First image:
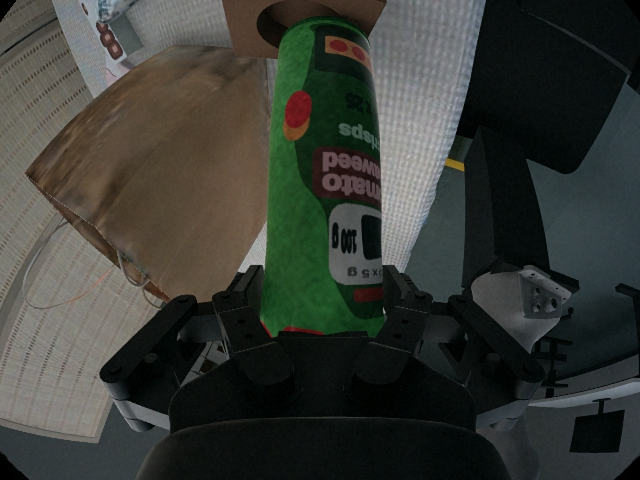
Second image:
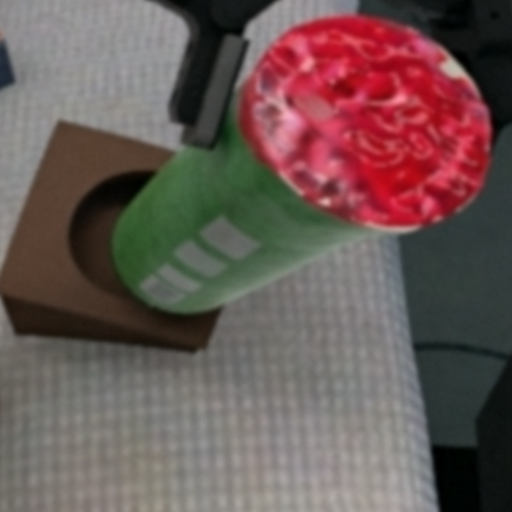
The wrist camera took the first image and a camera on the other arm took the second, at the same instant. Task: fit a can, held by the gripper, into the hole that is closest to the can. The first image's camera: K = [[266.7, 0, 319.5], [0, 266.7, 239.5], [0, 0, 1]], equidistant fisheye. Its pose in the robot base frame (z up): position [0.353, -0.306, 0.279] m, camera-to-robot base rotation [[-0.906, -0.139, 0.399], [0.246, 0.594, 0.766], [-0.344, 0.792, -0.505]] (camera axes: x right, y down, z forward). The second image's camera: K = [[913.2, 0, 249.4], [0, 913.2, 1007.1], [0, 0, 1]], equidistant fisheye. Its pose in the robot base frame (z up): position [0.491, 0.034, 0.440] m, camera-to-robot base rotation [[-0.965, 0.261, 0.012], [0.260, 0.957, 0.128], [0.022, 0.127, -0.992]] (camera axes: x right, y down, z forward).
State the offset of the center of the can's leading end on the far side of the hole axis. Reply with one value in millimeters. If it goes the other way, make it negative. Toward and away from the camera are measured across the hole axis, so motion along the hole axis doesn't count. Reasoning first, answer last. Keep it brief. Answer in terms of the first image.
Leading end at [324, 48], hole at [302, 30]
Gap along the axis ≈ 11.9 mm
Pushed straight in, it lands at [326, 37]
Its miss has a component of 2.7 px away from the camera
Scale that way ≈ 0.78 px/mm
Offset = 2.7 / 0.78 = 3.5 mm
=> 3.5

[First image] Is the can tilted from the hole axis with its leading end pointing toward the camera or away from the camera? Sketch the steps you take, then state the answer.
If it were straight, the can would be seen about 52° from end-on
It's seen about 43° from end-on
Its back end leans 52 - 43 = 9° toward the camera, so its leading end points away from the camera
=> Away

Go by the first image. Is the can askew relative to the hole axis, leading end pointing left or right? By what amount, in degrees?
Left, 5 degrees
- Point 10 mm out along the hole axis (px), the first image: [299, 39]
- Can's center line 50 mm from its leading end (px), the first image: [324, 97]
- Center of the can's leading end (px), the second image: [182, 250]
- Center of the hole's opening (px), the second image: [142, 234]
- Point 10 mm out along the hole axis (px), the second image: [144, 232]
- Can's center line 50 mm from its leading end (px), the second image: [212, 227]
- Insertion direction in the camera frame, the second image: [-0.17, -0.67, 0.72]
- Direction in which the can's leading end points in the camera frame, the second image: [-0.31, -0.55, 0.78]
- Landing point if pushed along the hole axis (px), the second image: [179, 252]
